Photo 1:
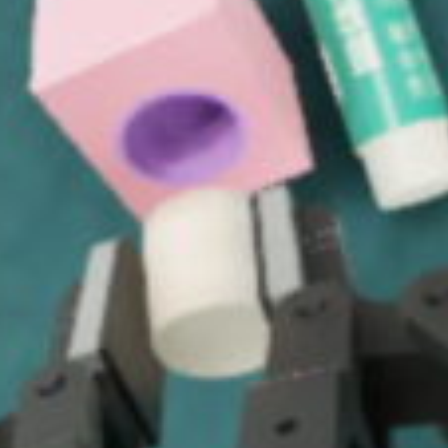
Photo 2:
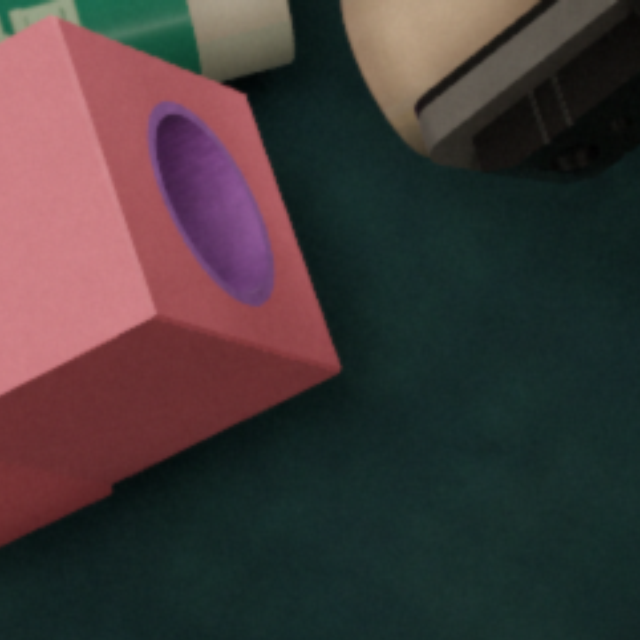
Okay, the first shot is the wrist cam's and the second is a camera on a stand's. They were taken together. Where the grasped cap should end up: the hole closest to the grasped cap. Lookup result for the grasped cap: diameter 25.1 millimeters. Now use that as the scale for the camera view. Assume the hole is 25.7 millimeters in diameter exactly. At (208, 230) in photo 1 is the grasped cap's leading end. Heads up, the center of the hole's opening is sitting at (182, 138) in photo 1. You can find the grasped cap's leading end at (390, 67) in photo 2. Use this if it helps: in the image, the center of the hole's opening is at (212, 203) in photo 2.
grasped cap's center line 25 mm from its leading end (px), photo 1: (221, 338)
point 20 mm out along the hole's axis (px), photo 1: (189, 206)
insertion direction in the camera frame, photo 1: [-0.13, -0.76, 0.64]
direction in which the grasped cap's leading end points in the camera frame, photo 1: [-0.13, -0.78, 0.61]
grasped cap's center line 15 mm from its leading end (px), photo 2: (494, 16)
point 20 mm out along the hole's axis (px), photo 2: (340, 136)
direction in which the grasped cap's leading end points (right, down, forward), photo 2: [-0.83, 0.39, 0.40]
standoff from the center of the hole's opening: 30.4 mm
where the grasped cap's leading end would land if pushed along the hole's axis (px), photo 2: (193, 171)
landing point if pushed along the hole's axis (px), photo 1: (195, 124)

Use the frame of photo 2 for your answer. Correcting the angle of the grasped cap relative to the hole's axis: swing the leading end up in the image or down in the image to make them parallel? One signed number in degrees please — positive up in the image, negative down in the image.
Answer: -1

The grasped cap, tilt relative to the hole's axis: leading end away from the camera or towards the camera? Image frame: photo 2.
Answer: towards

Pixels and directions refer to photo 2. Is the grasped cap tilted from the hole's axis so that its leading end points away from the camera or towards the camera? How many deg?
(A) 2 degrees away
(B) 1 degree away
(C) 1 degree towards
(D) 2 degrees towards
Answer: D

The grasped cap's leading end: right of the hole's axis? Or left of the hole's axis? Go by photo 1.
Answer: right

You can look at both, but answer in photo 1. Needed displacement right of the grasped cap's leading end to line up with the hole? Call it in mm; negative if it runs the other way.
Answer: -3.1
